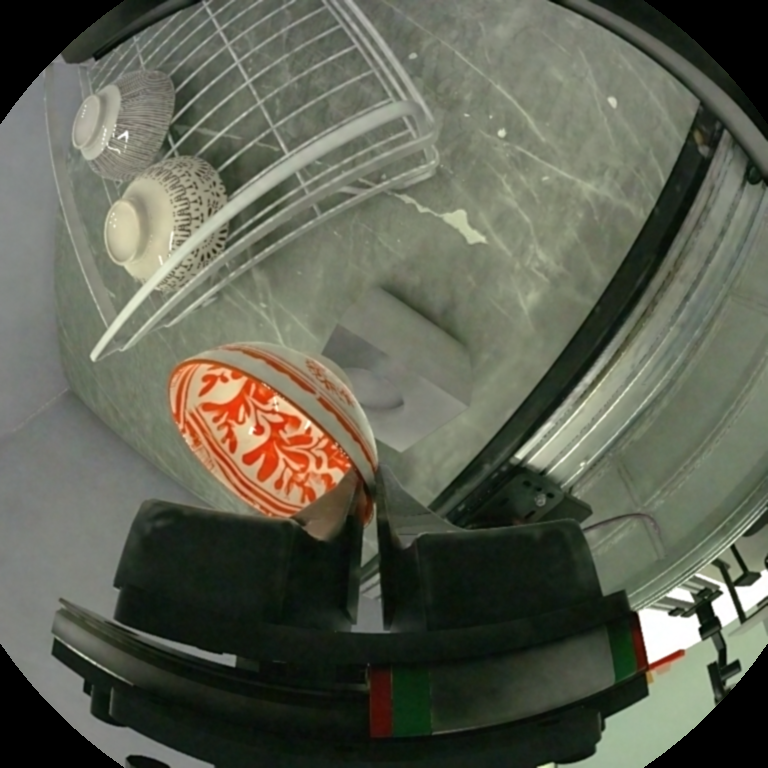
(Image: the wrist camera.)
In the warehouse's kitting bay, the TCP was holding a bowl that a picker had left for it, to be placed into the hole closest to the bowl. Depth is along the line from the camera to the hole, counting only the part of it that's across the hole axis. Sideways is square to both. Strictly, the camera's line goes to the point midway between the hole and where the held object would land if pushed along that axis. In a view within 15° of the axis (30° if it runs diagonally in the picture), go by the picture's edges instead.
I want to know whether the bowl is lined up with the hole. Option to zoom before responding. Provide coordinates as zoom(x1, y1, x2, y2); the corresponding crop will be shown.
zoom(140, 170, 470, 500)
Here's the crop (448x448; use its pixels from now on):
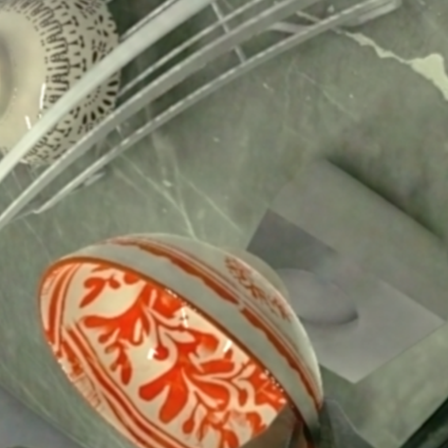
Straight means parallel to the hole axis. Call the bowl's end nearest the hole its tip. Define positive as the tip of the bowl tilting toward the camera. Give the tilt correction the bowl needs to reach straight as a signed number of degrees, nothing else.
9
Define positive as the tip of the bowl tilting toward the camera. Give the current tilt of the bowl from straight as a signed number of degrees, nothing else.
-9
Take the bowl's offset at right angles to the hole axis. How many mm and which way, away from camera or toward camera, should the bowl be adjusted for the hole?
15.1 mm away from the camera.
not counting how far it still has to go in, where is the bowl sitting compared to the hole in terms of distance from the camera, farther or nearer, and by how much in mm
nearer, 15.1 mm
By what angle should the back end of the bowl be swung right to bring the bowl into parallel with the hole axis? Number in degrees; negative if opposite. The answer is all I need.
+5
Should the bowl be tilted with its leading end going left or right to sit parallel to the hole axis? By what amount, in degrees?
left, 5°
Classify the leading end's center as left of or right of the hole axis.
left
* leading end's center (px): (241, 293)
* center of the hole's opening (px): (306, 309)
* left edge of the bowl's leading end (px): (196, 264)
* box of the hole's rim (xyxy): [256, 268, 358, 343]
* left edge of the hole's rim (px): (257, 282)
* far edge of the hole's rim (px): (289, 333)
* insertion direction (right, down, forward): [0.32, -0.71, 0.63]
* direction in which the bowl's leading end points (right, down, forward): [0.32, -0.57, 0.75]
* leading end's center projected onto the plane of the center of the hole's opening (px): (260, 262)
